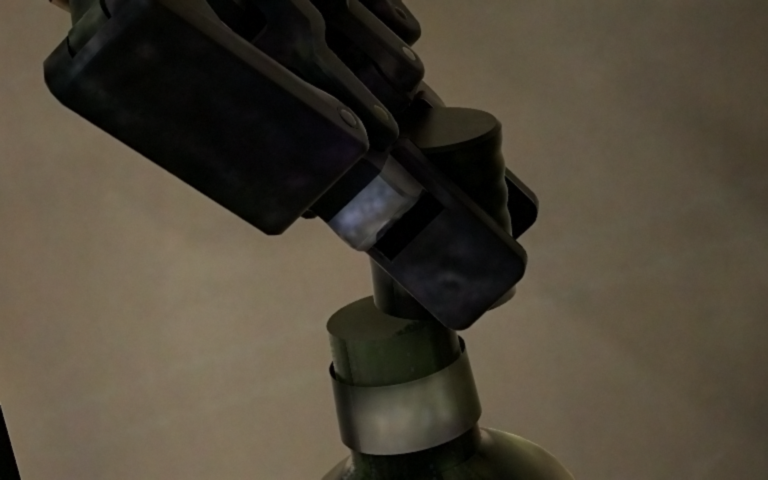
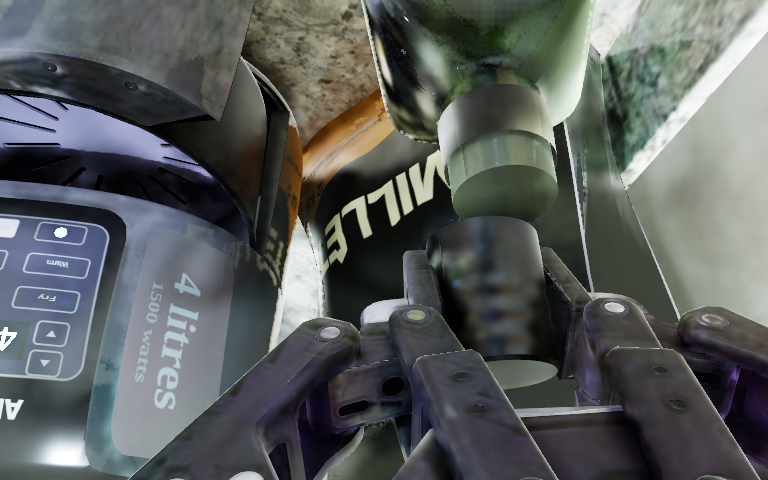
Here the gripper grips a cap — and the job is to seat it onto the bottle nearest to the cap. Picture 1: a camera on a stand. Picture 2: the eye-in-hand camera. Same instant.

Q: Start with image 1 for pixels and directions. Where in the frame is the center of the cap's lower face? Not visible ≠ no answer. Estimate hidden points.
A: x=445, y=293
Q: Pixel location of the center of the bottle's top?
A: x=388, y=314
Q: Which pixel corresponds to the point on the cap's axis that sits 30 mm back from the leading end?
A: x=431, y=160
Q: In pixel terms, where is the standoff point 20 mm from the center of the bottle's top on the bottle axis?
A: x=369, y=229
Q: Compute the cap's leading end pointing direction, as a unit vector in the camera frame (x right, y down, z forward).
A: [0.11, 0.94, 0.33]
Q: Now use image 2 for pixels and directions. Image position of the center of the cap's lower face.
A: x=481, y=243
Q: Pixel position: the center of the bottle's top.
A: x=504, y=198
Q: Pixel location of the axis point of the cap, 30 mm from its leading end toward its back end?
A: x=494, y=347
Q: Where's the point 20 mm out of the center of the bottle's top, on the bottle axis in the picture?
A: x=515, y=264
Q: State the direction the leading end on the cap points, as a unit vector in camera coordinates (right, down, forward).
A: [-0.04, -0.88, 0.47]
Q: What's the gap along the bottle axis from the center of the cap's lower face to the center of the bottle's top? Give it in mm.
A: 5 mm
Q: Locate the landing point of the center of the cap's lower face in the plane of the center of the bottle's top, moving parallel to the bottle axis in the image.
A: x=479, y=229
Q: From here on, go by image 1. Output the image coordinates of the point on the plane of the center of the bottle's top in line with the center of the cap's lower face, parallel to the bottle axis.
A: x=449, y=314
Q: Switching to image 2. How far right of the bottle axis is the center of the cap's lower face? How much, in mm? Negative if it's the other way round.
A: -8
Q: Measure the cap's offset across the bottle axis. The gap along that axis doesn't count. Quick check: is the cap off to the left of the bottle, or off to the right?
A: It's off to the left.
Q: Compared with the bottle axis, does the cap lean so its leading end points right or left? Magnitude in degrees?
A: 0 deg
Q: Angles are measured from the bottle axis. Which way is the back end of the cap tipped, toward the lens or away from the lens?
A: Away from the lens
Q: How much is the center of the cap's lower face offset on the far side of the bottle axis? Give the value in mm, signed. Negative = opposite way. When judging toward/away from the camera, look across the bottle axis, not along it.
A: 13
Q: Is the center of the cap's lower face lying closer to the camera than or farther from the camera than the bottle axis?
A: Farther
